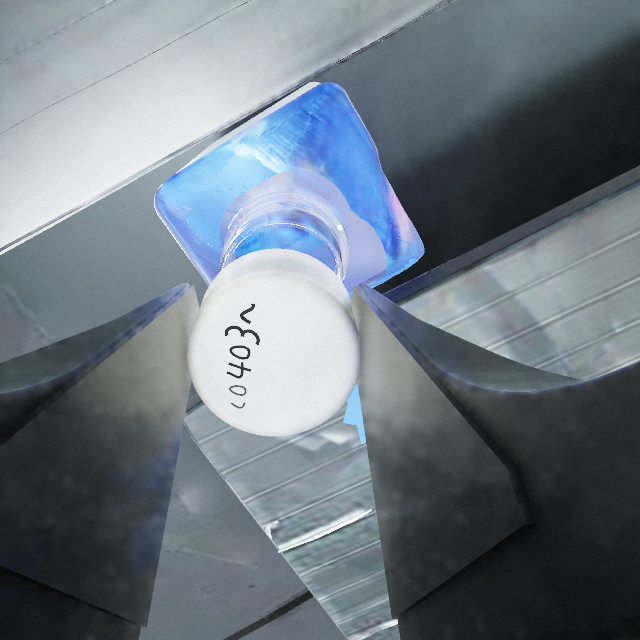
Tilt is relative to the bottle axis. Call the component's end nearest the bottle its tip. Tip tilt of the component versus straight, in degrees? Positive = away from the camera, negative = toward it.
+7°

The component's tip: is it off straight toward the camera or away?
Away, by 7°.

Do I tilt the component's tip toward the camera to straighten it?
Yes.

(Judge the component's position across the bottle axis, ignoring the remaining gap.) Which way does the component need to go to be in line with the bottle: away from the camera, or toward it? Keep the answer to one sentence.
It needs to go toward the camera.

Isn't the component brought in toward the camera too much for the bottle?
No

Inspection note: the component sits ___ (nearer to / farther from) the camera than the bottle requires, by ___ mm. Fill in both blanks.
Farther from, 9.9 mm
